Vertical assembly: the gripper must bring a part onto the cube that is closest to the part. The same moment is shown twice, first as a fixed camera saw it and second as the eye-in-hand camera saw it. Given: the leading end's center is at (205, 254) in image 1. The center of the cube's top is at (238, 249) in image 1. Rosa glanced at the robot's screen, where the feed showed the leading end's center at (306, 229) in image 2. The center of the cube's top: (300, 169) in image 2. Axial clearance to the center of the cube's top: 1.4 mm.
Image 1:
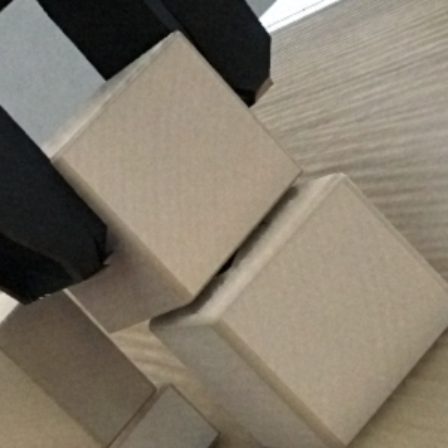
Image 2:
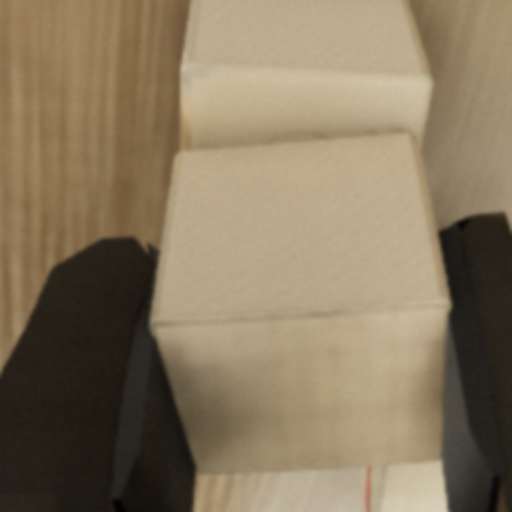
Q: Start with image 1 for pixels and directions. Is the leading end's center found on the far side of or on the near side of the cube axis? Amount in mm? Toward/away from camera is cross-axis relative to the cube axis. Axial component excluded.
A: Far side, 8 mm
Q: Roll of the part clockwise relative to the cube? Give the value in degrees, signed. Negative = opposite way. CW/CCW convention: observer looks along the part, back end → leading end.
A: -10
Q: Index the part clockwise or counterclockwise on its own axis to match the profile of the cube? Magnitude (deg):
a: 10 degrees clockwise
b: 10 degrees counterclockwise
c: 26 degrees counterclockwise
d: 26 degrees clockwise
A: a
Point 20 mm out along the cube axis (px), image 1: (149, 157)
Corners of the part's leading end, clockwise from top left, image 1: (217, 211), (307, 169), (190, 305), (108, 336)
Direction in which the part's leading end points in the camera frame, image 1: [0.68, 0.71, 0.17]
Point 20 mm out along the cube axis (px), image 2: (306, 277)
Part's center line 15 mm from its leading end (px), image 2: (309, 310)
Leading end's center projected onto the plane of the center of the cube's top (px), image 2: (305, 222)
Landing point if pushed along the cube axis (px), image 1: (211, 261)
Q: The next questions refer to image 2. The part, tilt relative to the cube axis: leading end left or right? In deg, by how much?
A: Right, 1 degree
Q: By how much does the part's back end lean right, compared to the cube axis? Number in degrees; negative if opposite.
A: -1
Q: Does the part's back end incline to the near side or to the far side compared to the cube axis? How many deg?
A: 0 degrees
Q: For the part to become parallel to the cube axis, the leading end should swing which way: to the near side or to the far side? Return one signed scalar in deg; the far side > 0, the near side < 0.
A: 0
